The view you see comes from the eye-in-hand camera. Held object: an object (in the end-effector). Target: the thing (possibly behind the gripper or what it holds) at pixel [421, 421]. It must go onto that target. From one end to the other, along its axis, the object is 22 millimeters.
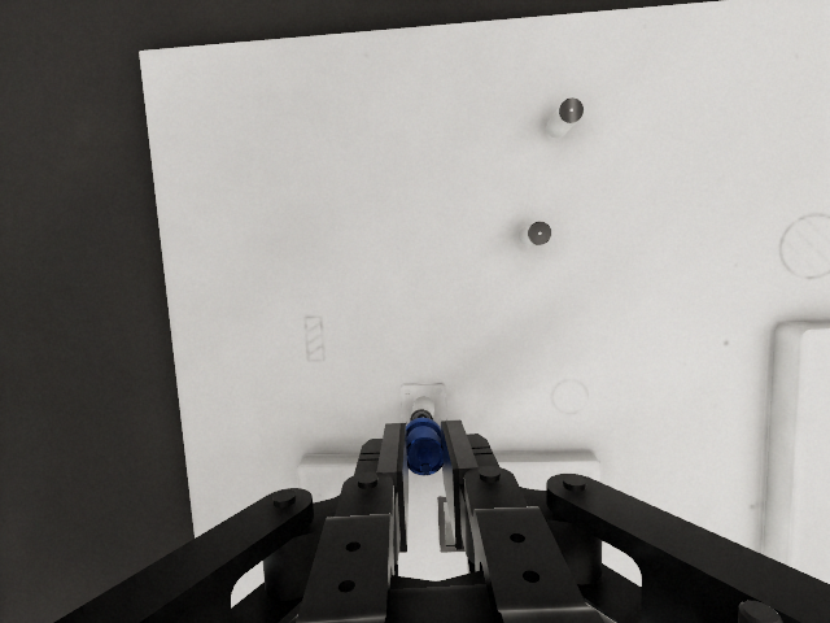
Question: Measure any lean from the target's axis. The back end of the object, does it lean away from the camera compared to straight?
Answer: Yes
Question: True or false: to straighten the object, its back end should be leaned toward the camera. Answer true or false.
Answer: true
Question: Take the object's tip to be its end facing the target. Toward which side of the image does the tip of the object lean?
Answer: Left
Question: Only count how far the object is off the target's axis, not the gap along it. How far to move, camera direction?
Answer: 4.8 mm toward the camera.
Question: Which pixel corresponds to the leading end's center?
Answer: (422, 436)
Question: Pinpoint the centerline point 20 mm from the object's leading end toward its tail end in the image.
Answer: (424, 465)
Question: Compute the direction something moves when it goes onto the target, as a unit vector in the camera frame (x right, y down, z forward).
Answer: [0.07, -0.12, 0.99]
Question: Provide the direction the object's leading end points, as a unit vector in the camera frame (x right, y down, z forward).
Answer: [-0.02, -0.17, 0.98]
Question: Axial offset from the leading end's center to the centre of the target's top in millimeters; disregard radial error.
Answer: 1.6 mm
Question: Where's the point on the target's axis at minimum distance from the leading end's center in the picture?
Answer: (421, 422)
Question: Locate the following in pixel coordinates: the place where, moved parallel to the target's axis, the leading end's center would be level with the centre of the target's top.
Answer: (422, 434)
